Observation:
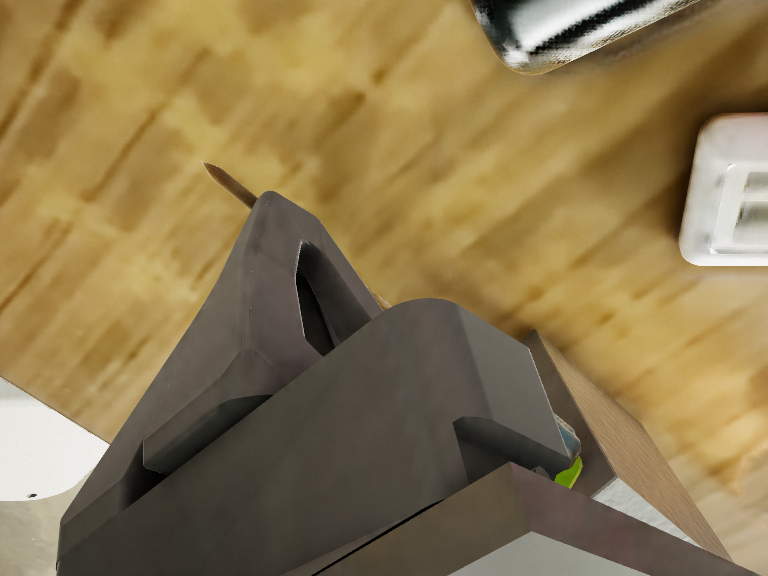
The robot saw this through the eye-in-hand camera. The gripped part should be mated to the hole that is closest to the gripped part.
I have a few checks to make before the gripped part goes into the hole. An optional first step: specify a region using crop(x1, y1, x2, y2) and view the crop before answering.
crop(450, 340, 640, 530)
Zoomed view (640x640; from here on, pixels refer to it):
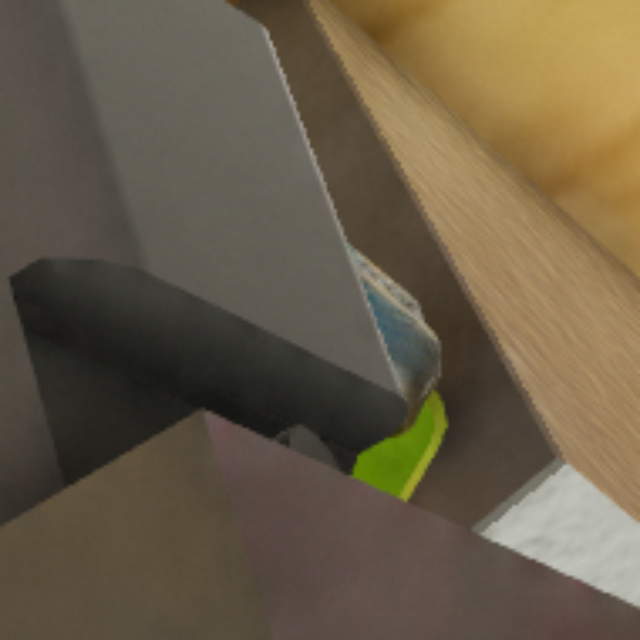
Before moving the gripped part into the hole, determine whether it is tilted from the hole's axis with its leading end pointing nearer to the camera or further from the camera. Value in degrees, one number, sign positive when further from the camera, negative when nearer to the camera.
+4
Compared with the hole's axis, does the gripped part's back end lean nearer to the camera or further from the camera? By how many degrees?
4° nearer
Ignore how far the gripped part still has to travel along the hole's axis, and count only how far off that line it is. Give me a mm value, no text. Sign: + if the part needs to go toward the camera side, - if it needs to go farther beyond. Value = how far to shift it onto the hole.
-1.0
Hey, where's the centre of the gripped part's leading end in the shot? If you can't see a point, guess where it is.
(389, 392)
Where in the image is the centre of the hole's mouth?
(333, 459)
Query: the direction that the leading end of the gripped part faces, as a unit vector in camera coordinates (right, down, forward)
[0.71, 0.58, 0.41]
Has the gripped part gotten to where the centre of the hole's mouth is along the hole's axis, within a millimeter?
Yes
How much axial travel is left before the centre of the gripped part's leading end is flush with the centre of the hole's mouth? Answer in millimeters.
0.6 mm
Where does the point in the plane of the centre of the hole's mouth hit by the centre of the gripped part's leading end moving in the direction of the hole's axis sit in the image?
(394, 396)
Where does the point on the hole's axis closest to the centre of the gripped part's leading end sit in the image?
(328, 456)
